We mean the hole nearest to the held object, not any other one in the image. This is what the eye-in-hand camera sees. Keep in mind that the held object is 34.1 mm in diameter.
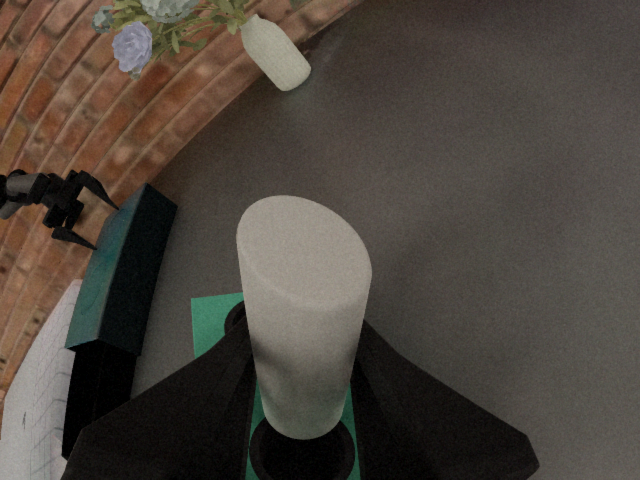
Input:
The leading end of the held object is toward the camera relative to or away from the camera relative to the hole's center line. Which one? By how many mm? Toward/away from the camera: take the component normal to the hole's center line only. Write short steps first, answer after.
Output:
Leading end at [303, 405], hole at [302, 450]
Gap along the axis ≈ 3.3 mm
Pushed straight in, it lands at [302, 407]
Its miss has a component of 41.8 px away from the camera
Scale that way ≈ 2.11 px/mm
Offset = 41.8 / 2.11 = 19.8 mm
Answer: 19.8 mm away

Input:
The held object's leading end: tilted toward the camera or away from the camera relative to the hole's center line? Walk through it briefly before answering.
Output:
If it were straight, the held object would be seen about 25° from end-on
It's seen about 27° from end-on
Its back end leans 27 - 25 = 2° away from the camera, so its leading end points toward the camera
Answer: Toward

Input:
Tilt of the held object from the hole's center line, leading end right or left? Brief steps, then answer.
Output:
Leading end at [303, 405]
50 mm back along its center line: [304, 332]
If it were straight, that would be at [314, 339]
The difference has a component of 10.9 px left
At about 3.22 px/mm, that's 10.9 / 3.22 = 3.4 mm
Its back end leans asin(3.4 / 50) = 4° that way, so its leading end points right
Answer: Right

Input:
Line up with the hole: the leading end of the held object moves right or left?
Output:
Right

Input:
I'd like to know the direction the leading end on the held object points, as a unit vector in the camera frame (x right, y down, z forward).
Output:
[-0.05, 0.83, 0.56]

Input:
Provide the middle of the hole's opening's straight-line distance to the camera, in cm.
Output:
14.2 cm
